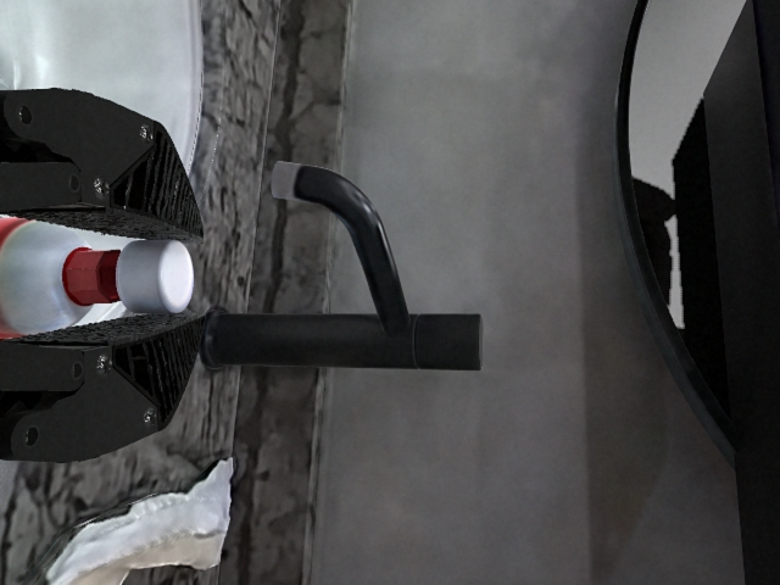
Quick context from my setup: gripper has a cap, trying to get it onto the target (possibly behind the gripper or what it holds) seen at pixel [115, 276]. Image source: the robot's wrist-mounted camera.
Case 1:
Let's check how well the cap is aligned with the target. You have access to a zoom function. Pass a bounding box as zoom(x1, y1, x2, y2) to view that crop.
zoom(20, 200, 210, 390)
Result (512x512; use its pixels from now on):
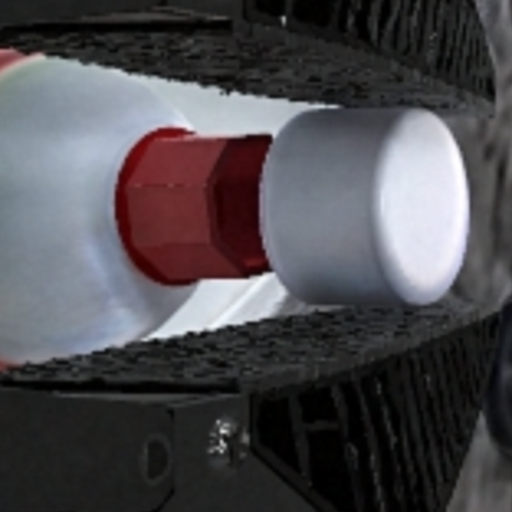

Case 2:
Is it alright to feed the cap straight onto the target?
No. Swing the cap's rear end 9 deg to the near side, pivoting on its leading end. Shift the cap 3.7 mm to the far side. Then slide it straight on.
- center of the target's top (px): (258, 205)
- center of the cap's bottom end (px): (309, 207)
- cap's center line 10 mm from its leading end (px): (391, 207)
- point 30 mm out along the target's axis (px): (479, 200)
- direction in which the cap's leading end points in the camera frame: [-1.00, 0.00, 0.09]
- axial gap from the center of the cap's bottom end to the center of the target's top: 10.0 mm
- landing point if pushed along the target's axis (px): (236, 209)
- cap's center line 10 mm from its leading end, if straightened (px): (384, 206)
